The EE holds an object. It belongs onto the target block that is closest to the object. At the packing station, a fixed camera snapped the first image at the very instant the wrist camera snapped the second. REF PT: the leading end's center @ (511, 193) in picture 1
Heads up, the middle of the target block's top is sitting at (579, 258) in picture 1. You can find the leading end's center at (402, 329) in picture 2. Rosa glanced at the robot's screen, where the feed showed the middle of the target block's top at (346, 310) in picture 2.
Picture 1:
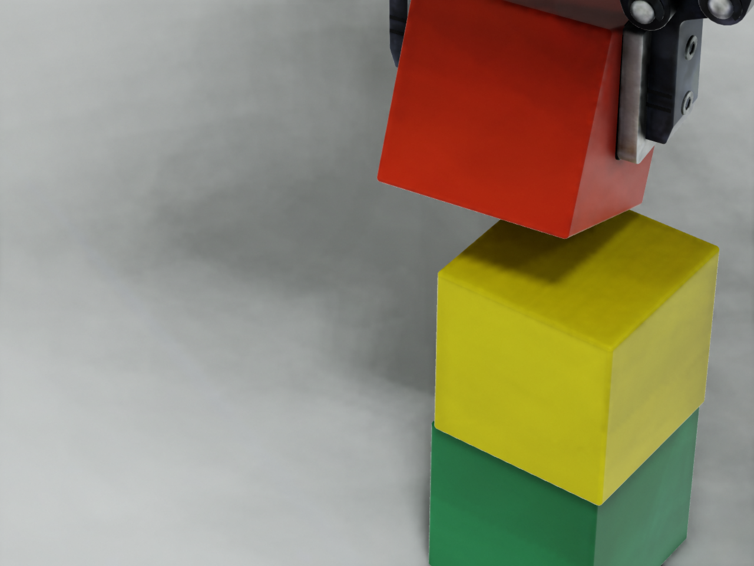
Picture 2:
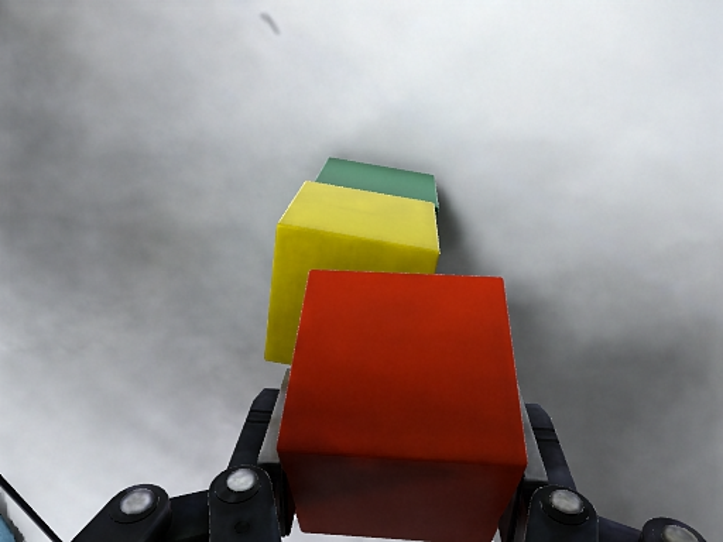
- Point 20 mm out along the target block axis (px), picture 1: (583, 190)
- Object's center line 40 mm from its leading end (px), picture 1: (544, 31)
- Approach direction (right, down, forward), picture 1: [0.00, 0.79, 0.61]
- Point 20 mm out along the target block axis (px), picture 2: (339, 344)
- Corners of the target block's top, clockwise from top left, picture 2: (275, 222), (441, 251), (410, 388), (262, 362)
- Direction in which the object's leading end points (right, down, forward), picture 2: [0.07, -0.73, 0.68]
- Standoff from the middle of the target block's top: 14.6 mm
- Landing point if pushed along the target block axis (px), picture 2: (403, 305)
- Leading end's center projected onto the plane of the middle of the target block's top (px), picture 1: (509, 243)
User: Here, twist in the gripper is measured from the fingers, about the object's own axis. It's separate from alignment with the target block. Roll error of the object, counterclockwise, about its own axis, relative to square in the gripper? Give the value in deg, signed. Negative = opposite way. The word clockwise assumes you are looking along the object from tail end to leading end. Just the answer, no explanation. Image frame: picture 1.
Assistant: +1
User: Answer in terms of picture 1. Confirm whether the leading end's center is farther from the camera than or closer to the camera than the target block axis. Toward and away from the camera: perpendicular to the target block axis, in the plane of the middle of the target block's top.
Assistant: Farther
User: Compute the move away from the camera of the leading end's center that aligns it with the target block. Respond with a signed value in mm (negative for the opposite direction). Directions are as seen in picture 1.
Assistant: -4.7
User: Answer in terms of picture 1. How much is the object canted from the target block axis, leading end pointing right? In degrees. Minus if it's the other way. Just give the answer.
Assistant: -9
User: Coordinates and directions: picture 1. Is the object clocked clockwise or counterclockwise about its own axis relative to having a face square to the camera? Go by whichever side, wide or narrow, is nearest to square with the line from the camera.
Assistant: Clockwise
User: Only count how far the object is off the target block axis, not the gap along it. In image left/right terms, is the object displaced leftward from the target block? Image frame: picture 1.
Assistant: Yes
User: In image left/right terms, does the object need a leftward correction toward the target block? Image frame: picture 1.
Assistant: No
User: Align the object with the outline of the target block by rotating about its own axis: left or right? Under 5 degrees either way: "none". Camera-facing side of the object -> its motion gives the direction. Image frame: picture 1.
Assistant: Left
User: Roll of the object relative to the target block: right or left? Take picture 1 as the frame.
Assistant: Right
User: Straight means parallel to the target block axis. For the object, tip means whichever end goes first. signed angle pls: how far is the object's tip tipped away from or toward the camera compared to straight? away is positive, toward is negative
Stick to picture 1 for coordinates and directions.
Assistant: -21°
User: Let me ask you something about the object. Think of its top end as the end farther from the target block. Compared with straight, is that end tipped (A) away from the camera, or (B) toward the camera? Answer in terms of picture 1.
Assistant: A
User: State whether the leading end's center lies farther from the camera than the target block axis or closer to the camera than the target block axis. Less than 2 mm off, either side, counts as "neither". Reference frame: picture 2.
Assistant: Closer
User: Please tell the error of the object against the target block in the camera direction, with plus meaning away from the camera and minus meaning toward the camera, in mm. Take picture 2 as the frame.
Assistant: -4.2 mm
